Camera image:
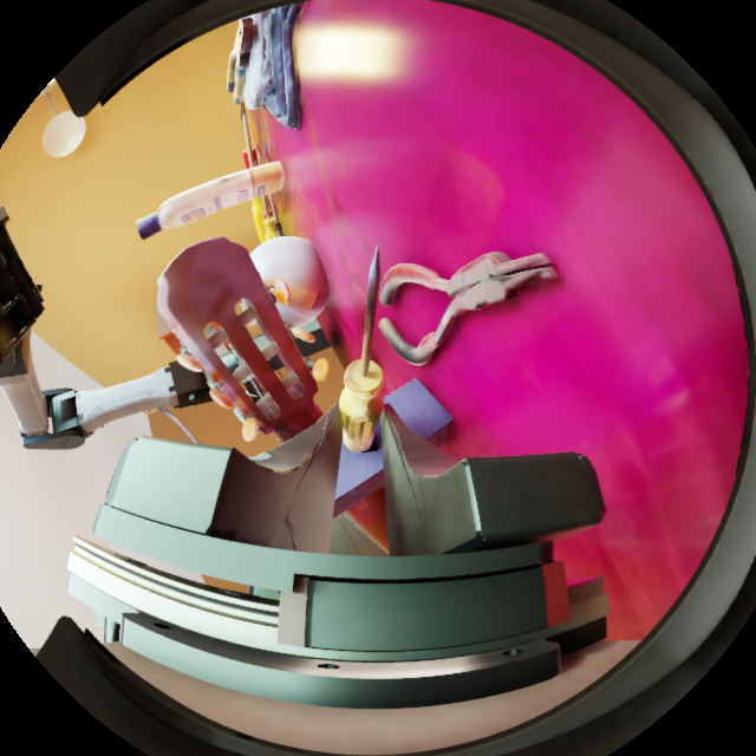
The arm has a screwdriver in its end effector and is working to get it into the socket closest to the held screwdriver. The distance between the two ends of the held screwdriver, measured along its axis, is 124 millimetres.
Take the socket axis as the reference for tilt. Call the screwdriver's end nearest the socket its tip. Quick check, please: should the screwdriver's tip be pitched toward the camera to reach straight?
Yes
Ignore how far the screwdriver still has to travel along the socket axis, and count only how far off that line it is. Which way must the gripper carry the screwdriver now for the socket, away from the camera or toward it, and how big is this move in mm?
Away from the camera, 1.6 mm.
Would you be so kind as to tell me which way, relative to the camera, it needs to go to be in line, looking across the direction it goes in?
Away from the camera
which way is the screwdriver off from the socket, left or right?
left
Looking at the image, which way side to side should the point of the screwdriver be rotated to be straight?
Right
